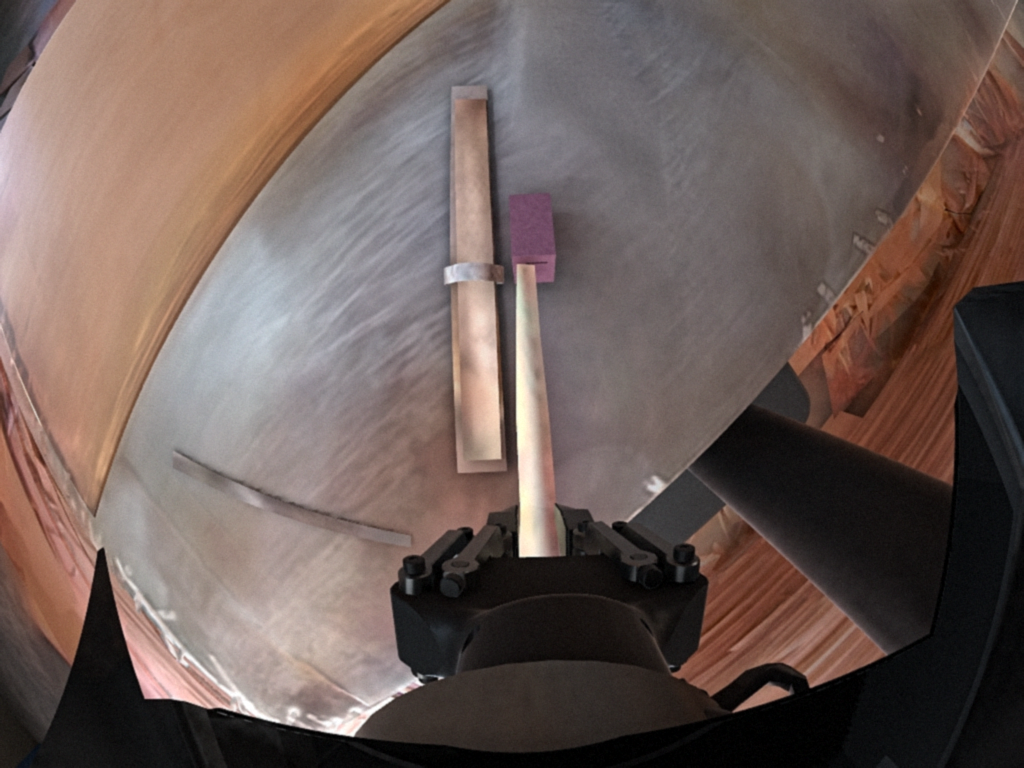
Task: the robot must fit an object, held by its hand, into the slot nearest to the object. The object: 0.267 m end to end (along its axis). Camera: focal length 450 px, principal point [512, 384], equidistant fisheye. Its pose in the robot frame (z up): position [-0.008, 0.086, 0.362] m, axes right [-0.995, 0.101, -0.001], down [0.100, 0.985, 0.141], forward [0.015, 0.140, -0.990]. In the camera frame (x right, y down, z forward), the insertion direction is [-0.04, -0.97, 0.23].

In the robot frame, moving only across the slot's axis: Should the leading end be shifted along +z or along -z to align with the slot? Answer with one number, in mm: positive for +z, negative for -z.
0

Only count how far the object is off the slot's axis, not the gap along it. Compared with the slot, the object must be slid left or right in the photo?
Right

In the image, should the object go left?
No

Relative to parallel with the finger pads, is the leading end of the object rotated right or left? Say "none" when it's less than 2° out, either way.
none

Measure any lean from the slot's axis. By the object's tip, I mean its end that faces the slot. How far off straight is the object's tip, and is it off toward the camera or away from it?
9.3°, away from the camera

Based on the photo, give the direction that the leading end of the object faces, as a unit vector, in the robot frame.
[-0.06, -0.86, -0.51]

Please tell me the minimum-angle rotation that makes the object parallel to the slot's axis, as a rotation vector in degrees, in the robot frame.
[-9, 0, 0]

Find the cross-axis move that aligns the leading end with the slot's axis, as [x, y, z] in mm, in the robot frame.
[-7.3, 0.5, 0.0]
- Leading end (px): [525, 264]
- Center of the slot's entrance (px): [536, 262]
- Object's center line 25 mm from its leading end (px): [527, 295]
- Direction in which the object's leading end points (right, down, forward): [-0.02, -0.92, 0.39]
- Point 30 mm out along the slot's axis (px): [539, 303]
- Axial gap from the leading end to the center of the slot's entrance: 1 mm
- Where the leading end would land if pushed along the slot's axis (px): [525, 263]
